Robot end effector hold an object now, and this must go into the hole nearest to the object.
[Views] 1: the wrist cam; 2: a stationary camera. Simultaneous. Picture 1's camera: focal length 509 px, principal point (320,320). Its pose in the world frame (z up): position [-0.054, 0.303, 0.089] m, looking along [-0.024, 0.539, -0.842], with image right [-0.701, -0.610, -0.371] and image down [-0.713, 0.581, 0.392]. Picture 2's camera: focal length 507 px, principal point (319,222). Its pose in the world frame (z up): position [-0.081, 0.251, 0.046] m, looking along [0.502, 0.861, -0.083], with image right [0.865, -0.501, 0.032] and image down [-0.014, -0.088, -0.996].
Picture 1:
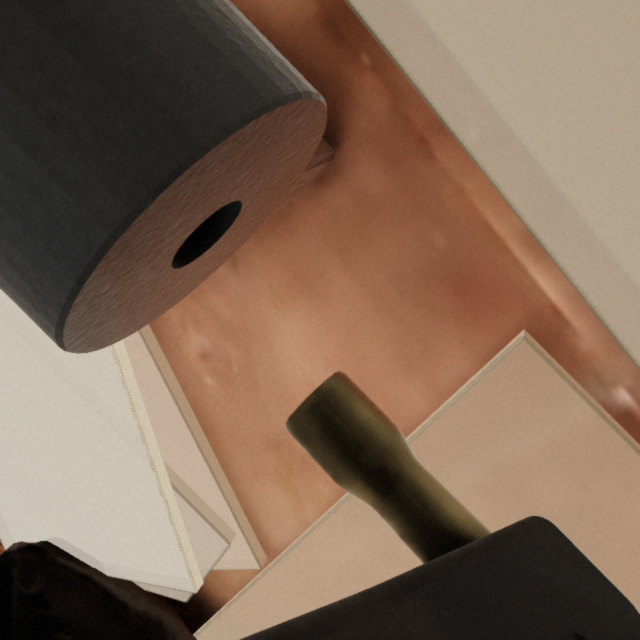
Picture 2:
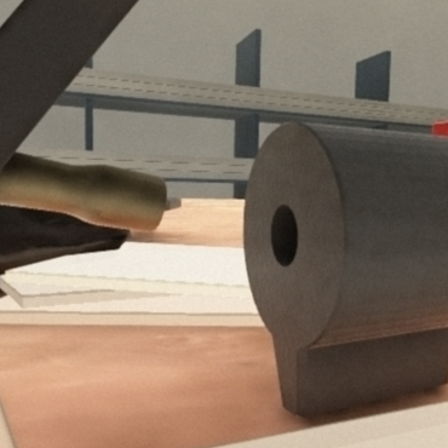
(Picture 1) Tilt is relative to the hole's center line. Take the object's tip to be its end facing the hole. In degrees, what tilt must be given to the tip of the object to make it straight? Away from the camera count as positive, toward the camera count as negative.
-13°

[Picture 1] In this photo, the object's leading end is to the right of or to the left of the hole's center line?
Left

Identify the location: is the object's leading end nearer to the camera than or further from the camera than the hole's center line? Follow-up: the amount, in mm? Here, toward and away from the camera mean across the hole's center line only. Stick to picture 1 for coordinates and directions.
3.7 mm nearer

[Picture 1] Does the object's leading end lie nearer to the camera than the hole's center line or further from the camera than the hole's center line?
Nearer
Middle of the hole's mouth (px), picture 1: (207,235)
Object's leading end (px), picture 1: (311,396)
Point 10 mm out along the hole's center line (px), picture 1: (261,290)
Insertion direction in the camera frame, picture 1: [-0.70, -0.71, -0.02]
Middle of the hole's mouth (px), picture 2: (283,235)
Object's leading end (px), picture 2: (157,204)
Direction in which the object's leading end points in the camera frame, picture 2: [0.77, 0.15, 0.62]
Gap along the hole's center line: 24.0 mm
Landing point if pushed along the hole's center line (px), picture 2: (280,205)
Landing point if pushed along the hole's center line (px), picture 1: (173,257)
